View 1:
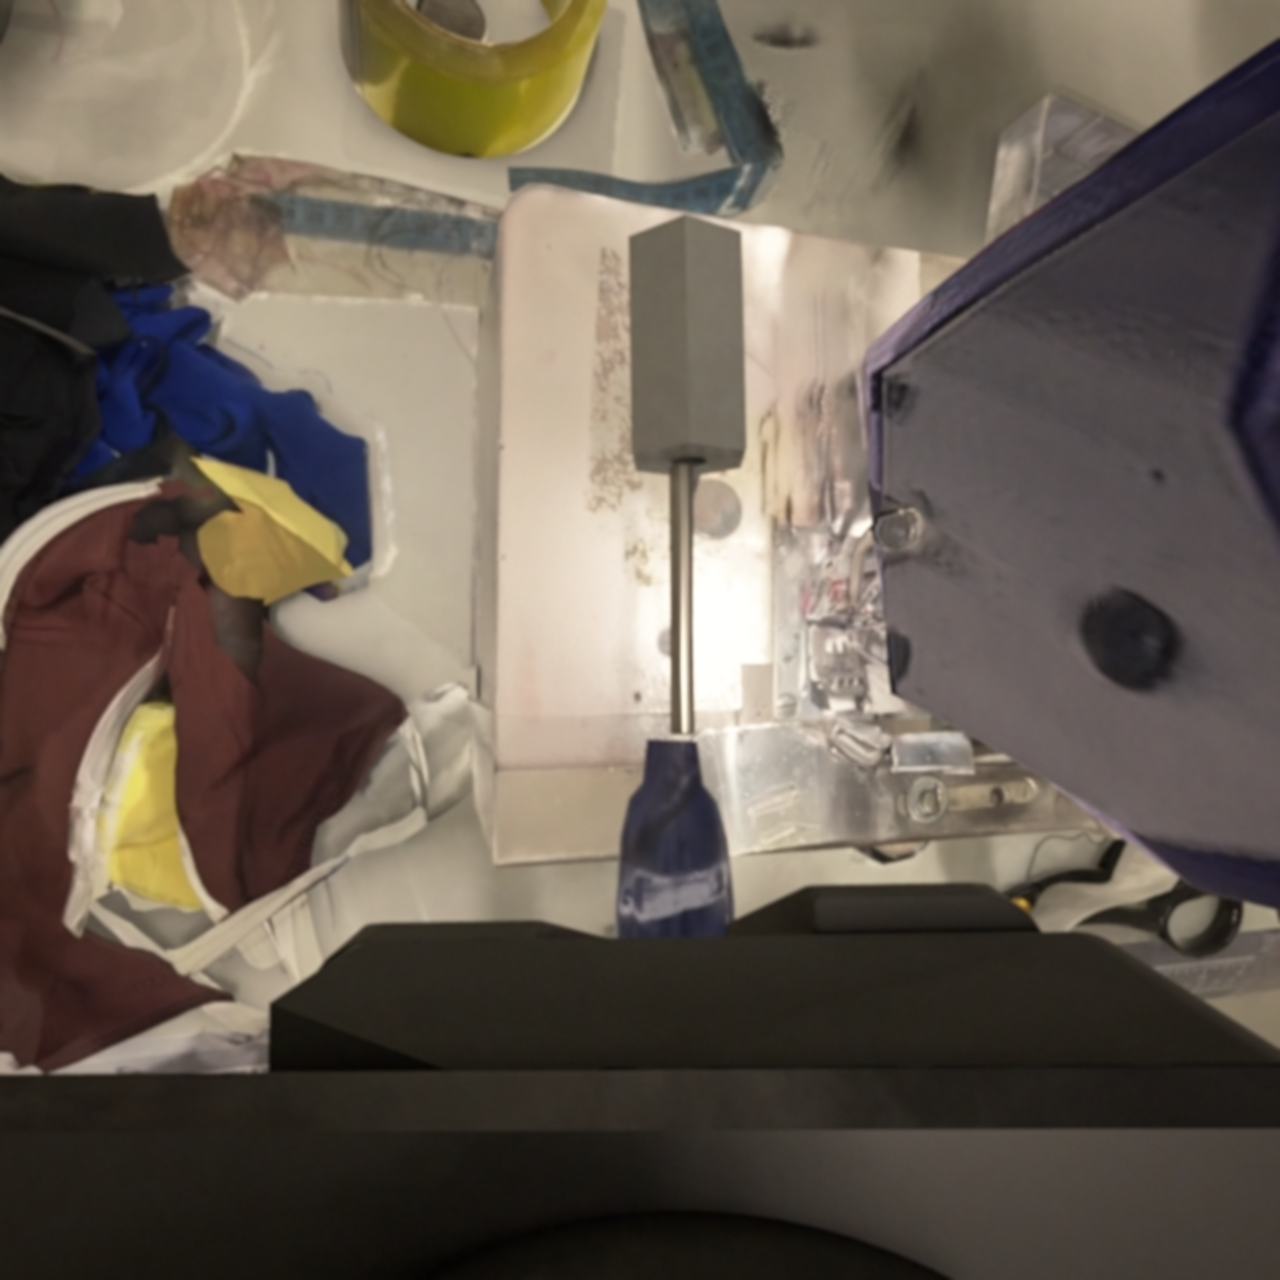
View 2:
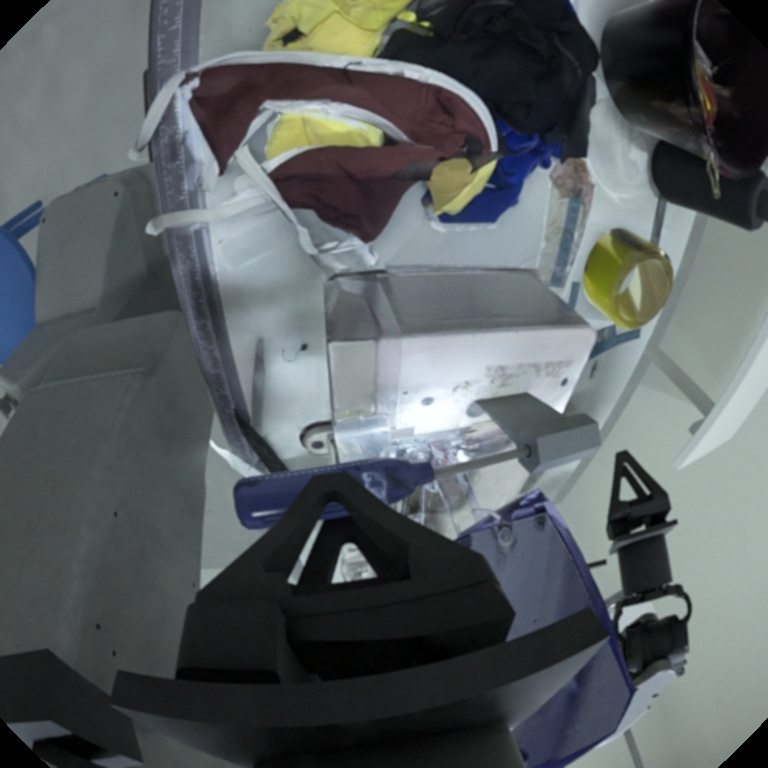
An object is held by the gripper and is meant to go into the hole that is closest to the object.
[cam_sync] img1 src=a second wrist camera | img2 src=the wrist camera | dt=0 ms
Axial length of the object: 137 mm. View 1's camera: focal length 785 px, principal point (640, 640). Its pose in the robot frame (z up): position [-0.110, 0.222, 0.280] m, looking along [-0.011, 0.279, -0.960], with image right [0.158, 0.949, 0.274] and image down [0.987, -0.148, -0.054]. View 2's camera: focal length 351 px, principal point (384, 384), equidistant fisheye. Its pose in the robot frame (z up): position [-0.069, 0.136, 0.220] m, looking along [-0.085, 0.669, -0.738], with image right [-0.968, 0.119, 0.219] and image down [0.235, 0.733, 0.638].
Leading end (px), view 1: (681, 466)
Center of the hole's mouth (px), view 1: (688, 461)
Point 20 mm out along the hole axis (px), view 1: (690, 562)
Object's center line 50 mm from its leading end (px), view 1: (685, 723)
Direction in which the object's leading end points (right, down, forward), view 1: [-0.01, -0.99, 0.10]
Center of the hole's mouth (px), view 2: (527, 450)
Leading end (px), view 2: (527, 450)
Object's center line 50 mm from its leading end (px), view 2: (435, 474)
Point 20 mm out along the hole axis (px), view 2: (493, 458)
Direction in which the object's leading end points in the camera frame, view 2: [0.96, -0.14, 0.23]
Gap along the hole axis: 1.4 mm
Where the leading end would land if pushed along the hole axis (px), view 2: (529, 449)
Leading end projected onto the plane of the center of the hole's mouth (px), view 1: (681, 459)

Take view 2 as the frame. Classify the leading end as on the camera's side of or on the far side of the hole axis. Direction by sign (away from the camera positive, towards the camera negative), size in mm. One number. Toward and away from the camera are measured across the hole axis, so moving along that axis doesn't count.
-2.4

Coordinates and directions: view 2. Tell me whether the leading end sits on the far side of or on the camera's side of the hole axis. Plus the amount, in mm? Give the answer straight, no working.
Camera's side, 2.4 mm

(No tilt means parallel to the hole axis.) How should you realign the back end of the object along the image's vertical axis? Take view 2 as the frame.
Tilt it up

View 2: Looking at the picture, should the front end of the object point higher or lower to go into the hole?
lower

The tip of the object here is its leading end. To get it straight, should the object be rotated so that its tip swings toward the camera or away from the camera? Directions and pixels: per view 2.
Toward the camera

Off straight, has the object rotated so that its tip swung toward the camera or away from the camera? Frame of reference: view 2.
Away from the camera
